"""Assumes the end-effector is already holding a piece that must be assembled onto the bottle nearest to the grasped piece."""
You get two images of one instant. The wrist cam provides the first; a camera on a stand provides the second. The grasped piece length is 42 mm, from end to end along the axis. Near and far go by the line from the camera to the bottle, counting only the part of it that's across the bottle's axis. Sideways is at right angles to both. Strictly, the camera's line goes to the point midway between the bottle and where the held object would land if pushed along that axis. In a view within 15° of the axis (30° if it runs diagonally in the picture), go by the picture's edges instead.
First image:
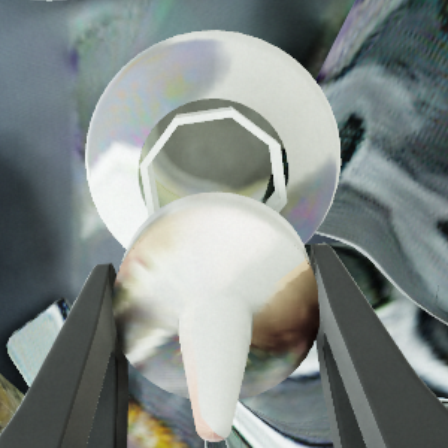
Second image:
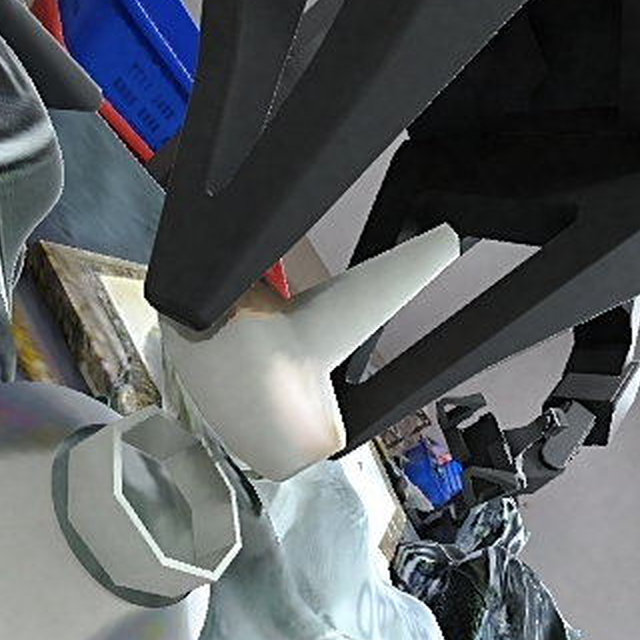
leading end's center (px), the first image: (215, 279)
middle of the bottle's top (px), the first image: (214, 184)
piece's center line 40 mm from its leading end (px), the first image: (213, 422)
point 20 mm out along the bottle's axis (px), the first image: (215, 207)
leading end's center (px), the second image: (230, 390)
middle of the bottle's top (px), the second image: (185, 491)
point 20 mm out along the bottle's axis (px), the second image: (284, 441)
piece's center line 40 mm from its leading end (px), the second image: (447, 242)
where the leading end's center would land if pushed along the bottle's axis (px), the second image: (187, 416)
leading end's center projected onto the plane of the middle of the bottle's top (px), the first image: (215, 262)
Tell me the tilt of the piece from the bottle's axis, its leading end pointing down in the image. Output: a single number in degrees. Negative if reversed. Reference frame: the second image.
3
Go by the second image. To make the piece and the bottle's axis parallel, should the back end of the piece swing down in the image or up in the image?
down
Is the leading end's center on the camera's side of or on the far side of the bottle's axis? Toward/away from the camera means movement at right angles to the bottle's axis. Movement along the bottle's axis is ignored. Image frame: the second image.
far side
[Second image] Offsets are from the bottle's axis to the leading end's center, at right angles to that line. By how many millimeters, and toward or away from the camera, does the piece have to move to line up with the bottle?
13.1 mm toward the camera.
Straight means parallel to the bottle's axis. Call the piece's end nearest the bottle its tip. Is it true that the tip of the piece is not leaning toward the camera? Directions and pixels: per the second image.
No
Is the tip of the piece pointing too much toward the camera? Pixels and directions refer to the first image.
Yes
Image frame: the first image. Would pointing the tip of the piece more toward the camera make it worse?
Yes
